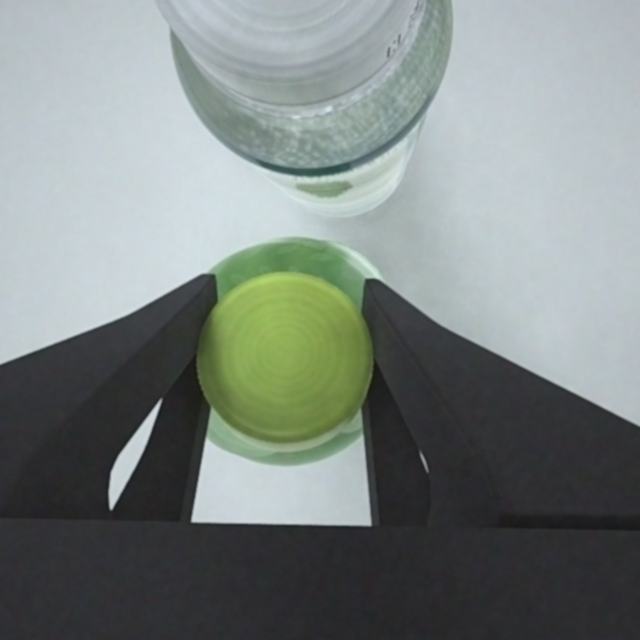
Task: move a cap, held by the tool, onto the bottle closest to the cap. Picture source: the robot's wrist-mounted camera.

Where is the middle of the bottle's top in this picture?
(249, 394)

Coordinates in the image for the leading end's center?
(287, 368)

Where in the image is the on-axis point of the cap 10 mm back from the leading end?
(285, 354)

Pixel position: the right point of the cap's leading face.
(369, 371)

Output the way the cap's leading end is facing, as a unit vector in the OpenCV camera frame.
[-0.02, 0.30, 0.95]

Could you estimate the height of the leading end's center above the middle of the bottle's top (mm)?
8 mm

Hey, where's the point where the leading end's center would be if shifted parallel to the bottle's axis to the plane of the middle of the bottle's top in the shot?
(292, 360)

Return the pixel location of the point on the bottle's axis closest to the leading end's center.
(241, 404)

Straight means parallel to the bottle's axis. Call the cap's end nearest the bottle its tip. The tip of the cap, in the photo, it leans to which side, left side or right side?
left

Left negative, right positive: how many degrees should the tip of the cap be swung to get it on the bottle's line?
5°

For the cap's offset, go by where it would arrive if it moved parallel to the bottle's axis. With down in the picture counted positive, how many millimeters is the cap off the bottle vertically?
-7 mm

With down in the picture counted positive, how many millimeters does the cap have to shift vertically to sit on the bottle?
7 mm

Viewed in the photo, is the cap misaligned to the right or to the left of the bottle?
Right

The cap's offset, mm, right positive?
9 mm

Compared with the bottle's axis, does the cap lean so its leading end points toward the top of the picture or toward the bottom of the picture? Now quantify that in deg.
down, 24°

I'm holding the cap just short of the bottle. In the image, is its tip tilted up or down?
Down

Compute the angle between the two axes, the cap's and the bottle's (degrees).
25°
